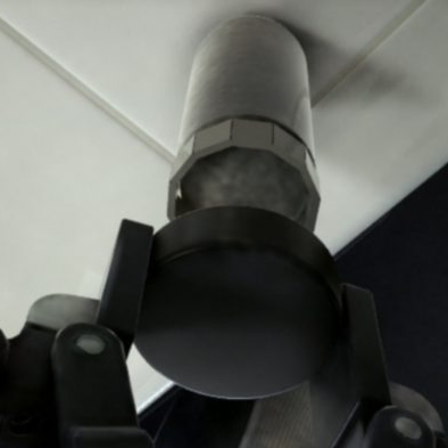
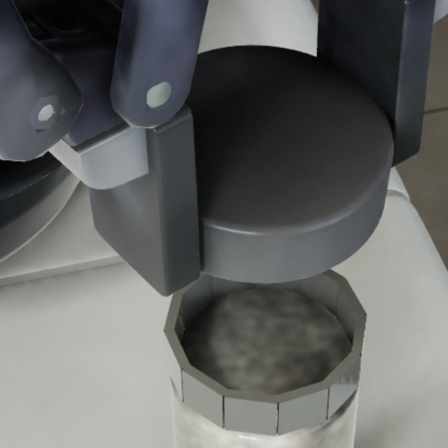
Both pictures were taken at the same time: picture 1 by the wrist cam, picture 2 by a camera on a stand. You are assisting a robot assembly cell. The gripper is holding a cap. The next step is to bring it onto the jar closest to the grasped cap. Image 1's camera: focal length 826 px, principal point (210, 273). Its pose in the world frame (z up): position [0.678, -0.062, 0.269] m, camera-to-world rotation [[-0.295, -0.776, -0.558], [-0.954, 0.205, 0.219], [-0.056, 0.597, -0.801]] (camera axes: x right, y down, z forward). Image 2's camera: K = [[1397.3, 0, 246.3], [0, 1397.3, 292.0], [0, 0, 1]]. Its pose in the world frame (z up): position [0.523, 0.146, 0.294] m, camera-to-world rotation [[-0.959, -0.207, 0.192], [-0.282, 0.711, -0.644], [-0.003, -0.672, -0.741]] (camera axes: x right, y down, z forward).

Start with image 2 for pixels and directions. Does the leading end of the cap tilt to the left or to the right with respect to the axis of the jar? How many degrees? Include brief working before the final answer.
Leading end at (256, 184)
10 mm back along its center line: (259, 144)
If it were straight, that would be at (256, 141)
The difference has a component of 2.8 px to the right
At about 5.87 px/mm, that's 2.8 / 5.87 = 0.5 mm
Its back end leans asin(0.5 / 10) = 3° that way, so its leading end points to the left
Answer: Left, 3°
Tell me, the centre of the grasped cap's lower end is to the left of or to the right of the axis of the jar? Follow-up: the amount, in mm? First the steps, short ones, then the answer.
Leading end at (256, 184), jar at (266, 321)
Gap along the axis ≈ 36.0 mm
Pushed straight on, it lands at (256, 319)
Its miss has a component of 9.8 px to the left
Scale that way ≈ 5.13 px/mm
Offset = 9.8 / 5.13 = 1.9 mm
Answer: Left, 1.9 mm
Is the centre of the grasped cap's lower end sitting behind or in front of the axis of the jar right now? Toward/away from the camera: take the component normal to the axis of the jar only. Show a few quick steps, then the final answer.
Image 2: leading end at (256, 184), jar at (266, 321)
Image 1: leading end at (236, 288), jar at (242, 208)
Let g be the gap along the axis, d the offset away from image 2's camera, and s the offset to the right in image 2
s ≈ -1.9 mm
In image 2 it looks 24.1 mm out along the axis: 0.66 g + 0.75 d = 24.1
In image 1 it looks 17.5 mm out along the axis: 0.53 g - 0.47 d + 0.7 s = 17.5
Solving: g = 36.0 mm, d = 0.5 mm
Answer: Behind
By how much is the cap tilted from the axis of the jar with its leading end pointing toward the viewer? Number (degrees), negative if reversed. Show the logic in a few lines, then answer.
Leading end at (256, 184)
10 mm back along its center line: (259, 144)
If it were straight, that would be at (256, 141)
The difference has a component of 2.4 px toward the viewer
At about 3.92 px/mm, that's 2.4 / 3.92 = 0.6 mm
Its back end leans asin(0.6 / 10) = 3° that way, so its leading end points away from the viewer
Answer: -3
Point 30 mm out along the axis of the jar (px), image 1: (239, 278)
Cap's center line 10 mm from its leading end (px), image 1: (233, 319)
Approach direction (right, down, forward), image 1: [0.06, -0.60, 0.80]
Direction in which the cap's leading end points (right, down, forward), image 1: [0.08, -0.65, 0.75]
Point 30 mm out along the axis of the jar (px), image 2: (267, 211)
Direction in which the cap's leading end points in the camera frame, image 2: [-0.04, 0.63, 0.78]
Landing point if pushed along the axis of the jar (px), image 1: (240, 201)
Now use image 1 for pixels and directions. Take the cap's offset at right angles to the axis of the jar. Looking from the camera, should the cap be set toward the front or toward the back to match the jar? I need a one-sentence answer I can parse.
It should be set toward the back.
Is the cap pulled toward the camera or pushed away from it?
pulled
